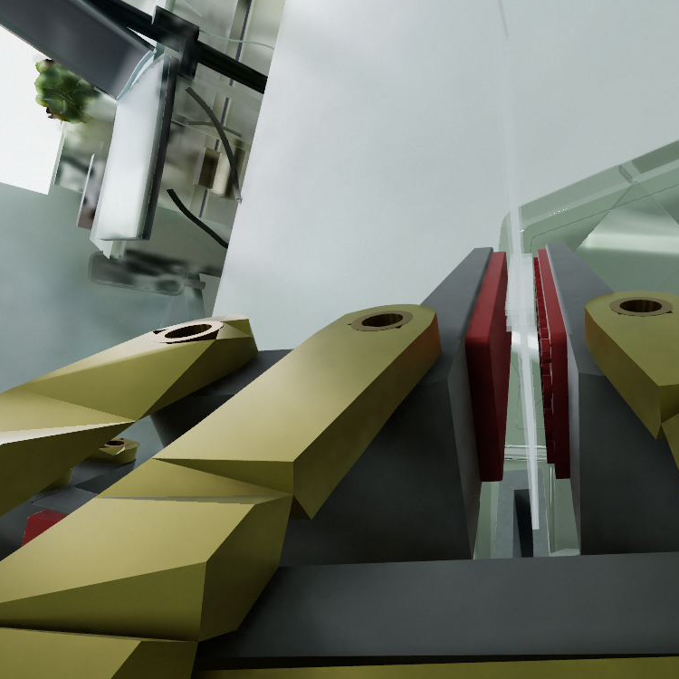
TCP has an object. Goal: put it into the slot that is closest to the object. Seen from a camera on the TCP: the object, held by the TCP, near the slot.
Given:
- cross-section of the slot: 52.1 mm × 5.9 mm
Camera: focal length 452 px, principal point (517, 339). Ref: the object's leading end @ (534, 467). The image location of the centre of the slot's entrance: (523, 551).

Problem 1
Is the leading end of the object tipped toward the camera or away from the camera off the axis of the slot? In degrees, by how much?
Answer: Away, 1°
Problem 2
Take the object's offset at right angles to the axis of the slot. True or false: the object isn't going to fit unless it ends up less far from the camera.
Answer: True
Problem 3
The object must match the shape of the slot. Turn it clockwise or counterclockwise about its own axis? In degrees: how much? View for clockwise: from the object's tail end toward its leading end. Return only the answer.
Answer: Counterclockwise, 1°
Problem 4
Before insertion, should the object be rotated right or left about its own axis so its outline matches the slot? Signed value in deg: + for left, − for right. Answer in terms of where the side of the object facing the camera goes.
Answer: -1
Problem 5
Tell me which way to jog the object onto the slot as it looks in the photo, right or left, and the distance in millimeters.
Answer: Left, 5.8 millimeters
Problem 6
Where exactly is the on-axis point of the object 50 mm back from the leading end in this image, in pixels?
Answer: (522, 306)
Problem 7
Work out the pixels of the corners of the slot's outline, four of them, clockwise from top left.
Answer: (513, 489), (531, 488), (536, 642), (511, 644)
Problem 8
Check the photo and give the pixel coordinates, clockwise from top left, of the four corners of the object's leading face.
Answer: (531, 421), (536, 421), (539, 531), (532, 532)
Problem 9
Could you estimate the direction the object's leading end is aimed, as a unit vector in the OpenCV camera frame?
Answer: [0.08, 0.91, 0.40]
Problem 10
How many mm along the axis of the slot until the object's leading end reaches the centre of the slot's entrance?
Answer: 20.1 mm
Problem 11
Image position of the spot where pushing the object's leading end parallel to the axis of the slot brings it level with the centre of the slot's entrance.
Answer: (539, 520)
